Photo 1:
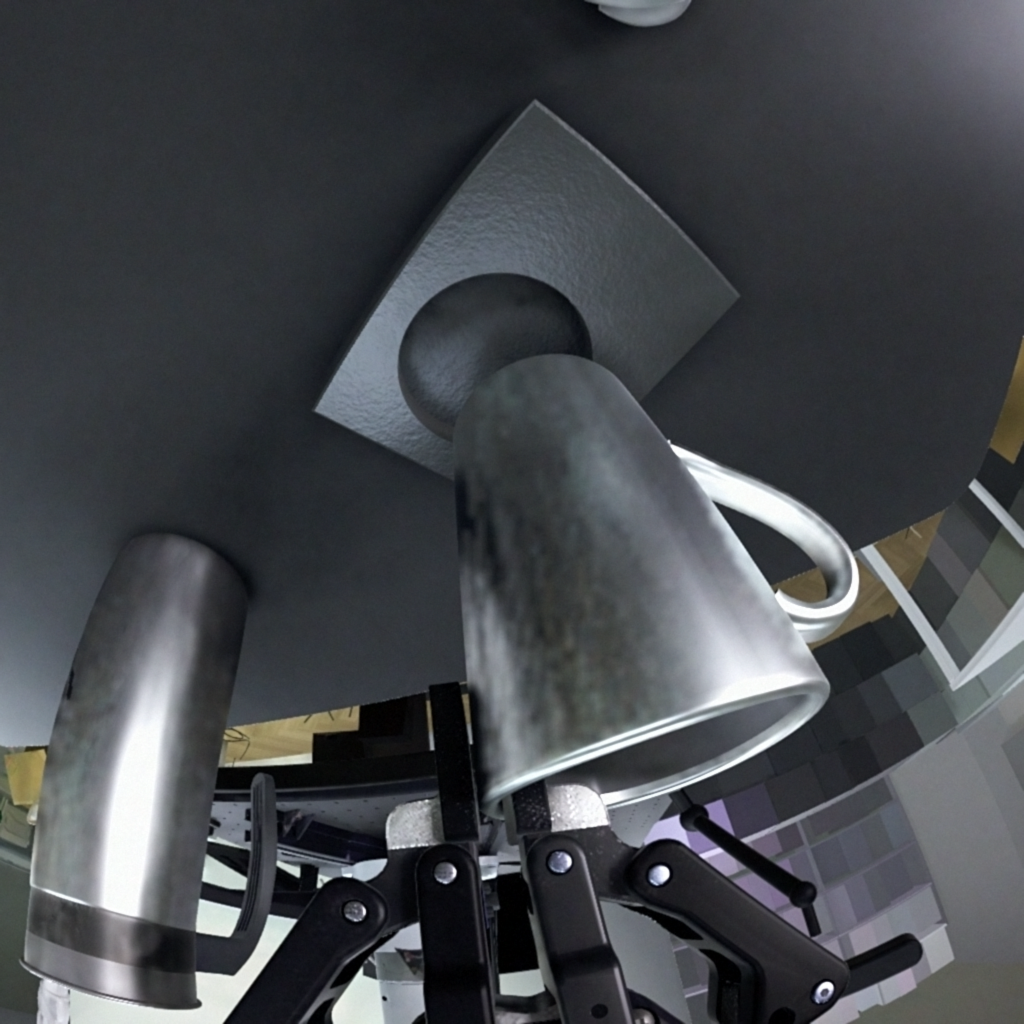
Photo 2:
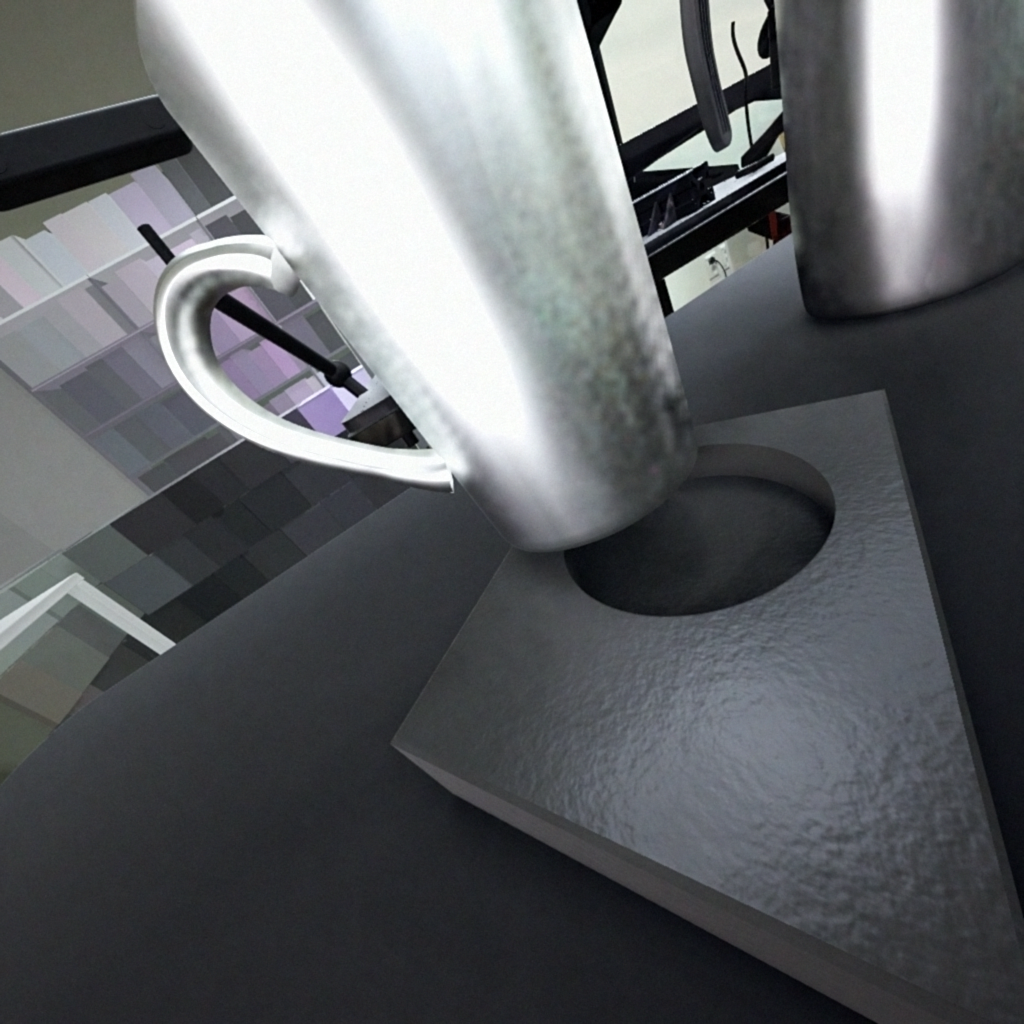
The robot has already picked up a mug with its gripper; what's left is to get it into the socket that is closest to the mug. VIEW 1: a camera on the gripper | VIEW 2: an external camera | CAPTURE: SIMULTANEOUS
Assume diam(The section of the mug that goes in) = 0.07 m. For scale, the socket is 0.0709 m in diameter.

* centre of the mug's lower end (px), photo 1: x=543, y=431
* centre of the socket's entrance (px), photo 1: x=497, y=368
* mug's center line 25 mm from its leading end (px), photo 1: x=560, y=476
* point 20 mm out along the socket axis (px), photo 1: x=505, y=393
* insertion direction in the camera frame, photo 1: [-0.16, -0.66, 0.74]
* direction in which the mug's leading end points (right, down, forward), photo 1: [-0.18, -0.72, 0.67]
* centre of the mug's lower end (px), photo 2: x=591, y=485
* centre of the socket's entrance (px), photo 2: x=677, y=515
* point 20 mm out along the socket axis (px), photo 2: x=657, y=458
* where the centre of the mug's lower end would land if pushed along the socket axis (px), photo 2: x=600, y=504
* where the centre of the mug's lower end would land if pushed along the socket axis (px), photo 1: x=539, y=420
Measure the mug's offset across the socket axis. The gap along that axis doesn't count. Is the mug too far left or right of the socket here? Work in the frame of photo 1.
right
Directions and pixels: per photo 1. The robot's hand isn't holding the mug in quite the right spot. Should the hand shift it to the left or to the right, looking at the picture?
It should shift it to the left.
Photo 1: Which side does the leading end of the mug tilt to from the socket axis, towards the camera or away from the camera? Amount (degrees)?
5.3° towards
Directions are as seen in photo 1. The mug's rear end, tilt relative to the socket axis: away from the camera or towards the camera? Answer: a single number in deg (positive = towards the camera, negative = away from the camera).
-5.3
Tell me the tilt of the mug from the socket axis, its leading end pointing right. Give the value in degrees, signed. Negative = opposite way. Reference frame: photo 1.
+0.1
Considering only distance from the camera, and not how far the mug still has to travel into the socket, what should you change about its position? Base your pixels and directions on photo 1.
Move it closer to the camera
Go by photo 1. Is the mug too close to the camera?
No.
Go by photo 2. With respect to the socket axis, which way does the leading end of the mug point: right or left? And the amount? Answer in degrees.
2.5° right
